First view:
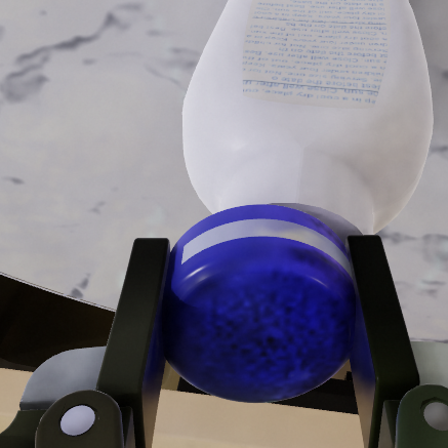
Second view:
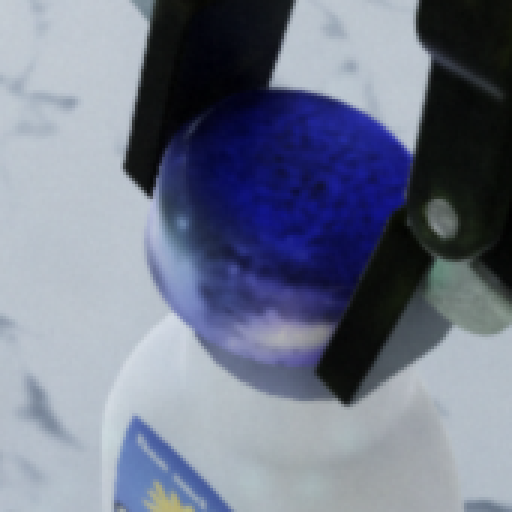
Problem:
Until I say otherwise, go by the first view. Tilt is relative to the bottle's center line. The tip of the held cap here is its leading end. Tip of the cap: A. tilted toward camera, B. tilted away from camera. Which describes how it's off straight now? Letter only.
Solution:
B

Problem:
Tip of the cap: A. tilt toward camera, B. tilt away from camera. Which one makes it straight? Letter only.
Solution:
A

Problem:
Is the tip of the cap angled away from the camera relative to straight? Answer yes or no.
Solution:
yes

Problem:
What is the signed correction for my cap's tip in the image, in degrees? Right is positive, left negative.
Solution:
6.5°

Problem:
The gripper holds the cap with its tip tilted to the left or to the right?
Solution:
The tip is tilted to the left.

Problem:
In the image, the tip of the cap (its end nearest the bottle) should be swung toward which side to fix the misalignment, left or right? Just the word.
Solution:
right

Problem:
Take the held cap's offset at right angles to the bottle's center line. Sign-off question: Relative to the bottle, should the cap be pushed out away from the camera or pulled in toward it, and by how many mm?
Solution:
In toward the camera, 1 mm

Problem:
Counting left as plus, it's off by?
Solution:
7 mm

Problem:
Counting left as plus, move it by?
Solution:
-7 mm
